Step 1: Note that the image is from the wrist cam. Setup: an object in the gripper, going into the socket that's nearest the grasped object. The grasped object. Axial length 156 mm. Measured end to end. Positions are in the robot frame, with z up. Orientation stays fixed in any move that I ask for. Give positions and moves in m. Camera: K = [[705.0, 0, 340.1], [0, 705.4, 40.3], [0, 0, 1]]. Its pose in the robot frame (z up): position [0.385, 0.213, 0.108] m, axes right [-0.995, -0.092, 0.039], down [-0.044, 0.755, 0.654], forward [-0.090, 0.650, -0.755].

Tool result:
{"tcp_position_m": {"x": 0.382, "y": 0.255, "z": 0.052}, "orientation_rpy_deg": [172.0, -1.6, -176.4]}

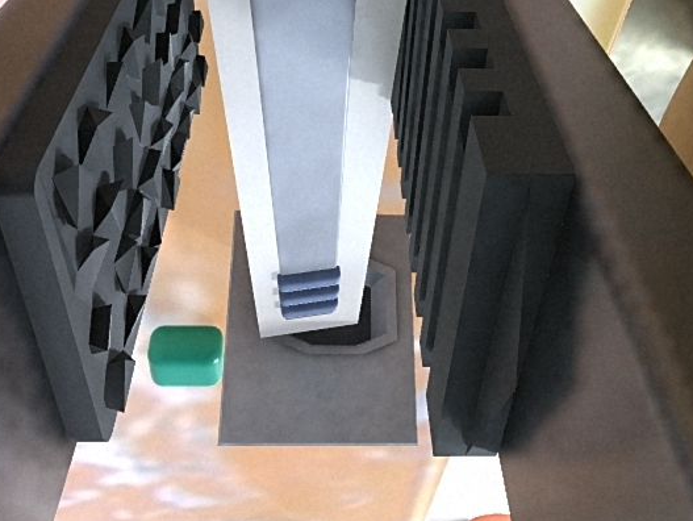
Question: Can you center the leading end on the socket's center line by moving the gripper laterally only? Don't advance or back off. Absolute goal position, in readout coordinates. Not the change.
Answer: {"x": 0.376, "y": 0.255, "z": 0.051}
